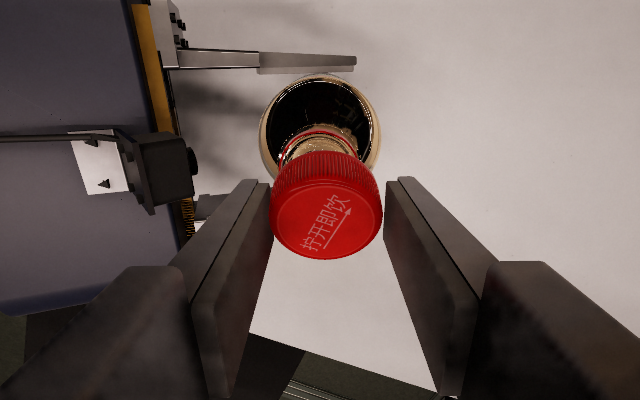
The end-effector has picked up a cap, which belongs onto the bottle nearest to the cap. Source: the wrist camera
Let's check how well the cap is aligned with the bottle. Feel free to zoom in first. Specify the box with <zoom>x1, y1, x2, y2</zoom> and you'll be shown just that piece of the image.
<zoom>210, 80, 420, 290</zoom>
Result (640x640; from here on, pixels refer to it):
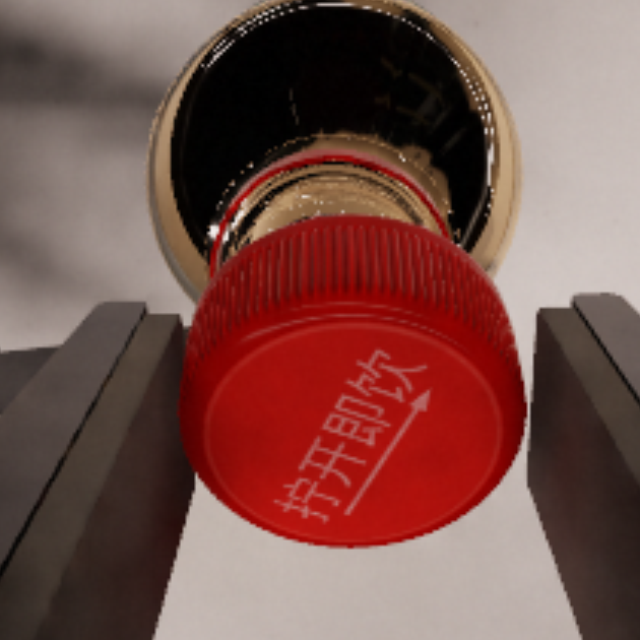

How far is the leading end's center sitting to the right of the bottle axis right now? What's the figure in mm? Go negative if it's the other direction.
1.9

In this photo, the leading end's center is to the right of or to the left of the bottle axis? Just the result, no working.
Right

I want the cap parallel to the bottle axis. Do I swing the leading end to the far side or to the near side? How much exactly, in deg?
15.6 degrees to the far side

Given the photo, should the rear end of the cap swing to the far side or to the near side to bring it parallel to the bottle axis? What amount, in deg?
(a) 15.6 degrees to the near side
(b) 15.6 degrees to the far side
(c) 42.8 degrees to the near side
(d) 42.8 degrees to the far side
a

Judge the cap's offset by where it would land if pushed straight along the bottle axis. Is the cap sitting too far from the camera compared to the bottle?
No

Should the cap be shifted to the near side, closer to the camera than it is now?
No

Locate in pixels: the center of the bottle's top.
(331, 310)

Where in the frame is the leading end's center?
(350, 350)

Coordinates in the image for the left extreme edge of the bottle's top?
(218, 310)

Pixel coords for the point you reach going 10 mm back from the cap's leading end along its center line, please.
(352, 422)

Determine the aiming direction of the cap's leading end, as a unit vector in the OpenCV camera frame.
[-0.01, -0.62, 0.78]

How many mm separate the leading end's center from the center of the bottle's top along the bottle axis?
18.2 mm

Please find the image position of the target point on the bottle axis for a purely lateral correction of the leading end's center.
(330, 376)

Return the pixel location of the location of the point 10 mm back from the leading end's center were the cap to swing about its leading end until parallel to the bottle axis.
(351, 395)

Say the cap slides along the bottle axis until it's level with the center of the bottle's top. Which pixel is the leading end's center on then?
(348, 288)
